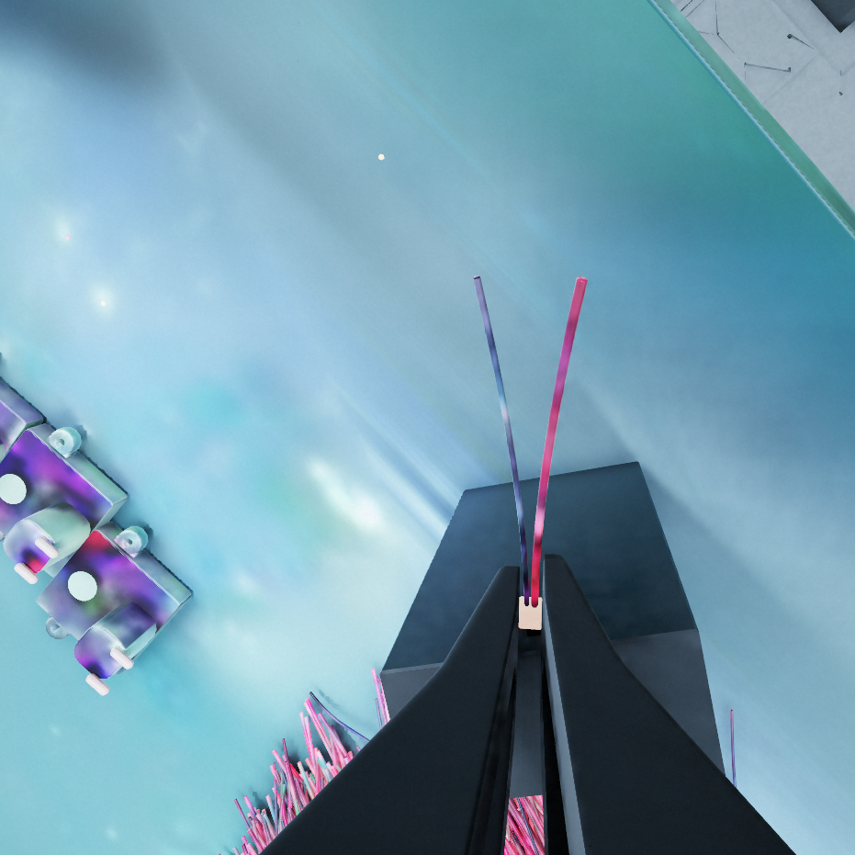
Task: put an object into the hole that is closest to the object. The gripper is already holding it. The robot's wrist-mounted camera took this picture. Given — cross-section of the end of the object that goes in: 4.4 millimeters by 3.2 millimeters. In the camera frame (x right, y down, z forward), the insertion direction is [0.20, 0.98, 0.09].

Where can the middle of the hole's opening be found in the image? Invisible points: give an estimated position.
(545, 623)
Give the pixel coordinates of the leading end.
(530, 621)
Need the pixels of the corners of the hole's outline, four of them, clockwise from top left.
(524, 615), (568, 609), (568, 631), (521, 637)
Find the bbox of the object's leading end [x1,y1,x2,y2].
[517, 612, 543, 631]
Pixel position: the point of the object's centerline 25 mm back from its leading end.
(531, 538)
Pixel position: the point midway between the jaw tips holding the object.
(530, 588)
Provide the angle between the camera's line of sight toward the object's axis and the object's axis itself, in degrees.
28°
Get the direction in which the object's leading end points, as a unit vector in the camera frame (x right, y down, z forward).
[0.02, 0.79, 0.61]
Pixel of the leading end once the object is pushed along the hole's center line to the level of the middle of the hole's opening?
(531, 627)
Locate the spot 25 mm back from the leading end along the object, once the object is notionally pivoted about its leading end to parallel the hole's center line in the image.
(502, 488)
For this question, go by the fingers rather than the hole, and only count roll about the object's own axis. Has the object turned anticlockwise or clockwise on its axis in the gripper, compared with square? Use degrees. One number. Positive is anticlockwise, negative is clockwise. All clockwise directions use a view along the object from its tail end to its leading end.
-1
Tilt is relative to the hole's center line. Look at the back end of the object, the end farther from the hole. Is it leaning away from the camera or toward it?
Toward it
